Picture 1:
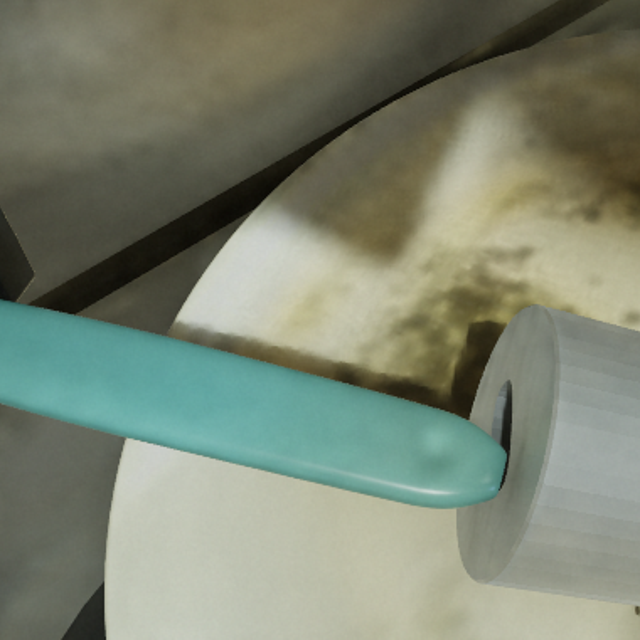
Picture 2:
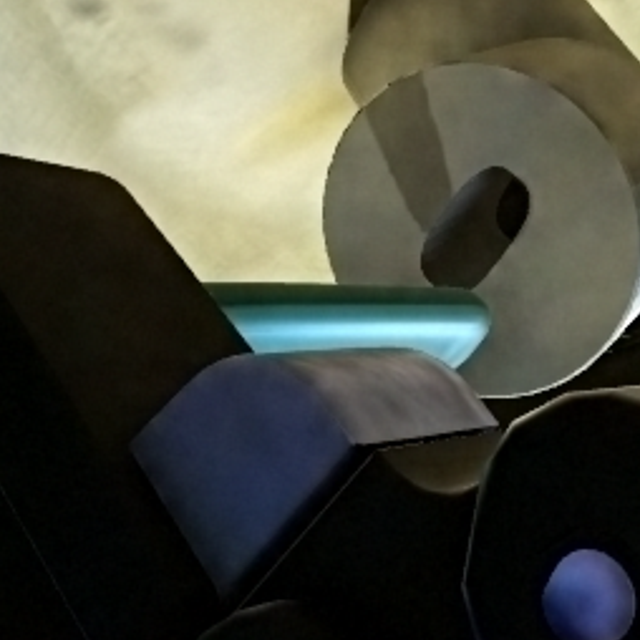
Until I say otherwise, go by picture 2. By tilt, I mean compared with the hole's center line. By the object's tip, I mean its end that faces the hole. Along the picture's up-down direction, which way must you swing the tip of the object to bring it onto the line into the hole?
Upward
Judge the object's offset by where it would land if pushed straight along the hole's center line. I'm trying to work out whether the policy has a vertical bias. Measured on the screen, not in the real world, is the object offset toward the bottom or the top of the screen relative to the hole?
Bottom
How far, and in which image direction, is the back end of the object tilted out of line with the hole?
4° to the left
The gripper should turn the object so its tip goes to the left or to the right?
So the tip goes to the left.
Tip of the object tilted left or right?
Right
